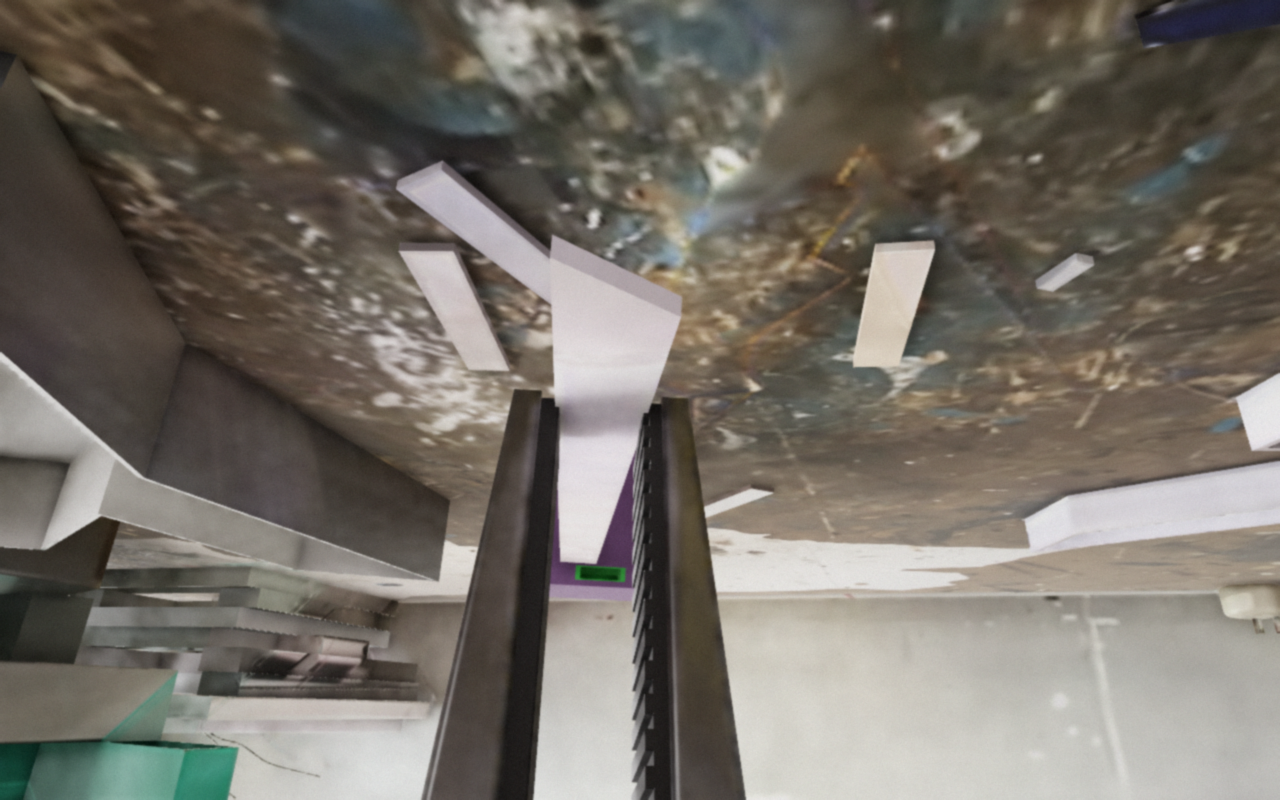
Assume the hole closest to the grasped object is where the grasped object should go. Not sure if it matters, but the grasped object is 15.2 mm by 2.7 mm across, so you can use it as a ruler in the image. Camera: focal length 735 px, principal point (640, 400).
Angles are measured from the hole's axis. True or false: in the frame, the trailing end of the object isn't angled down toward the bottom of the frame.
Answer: False
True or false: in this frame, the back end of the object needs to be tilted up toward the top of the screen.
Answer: True
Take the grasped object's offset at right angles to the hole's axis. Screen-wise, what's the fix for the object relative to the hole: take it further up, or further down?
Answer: Take it further down on the screen.
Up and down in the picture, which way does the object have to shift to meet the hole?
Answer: Down
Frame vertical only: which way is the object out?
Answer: Toward the top
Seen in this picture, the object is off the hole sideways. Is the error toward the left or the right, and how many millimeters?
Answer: Toward the left, 9.7 mm
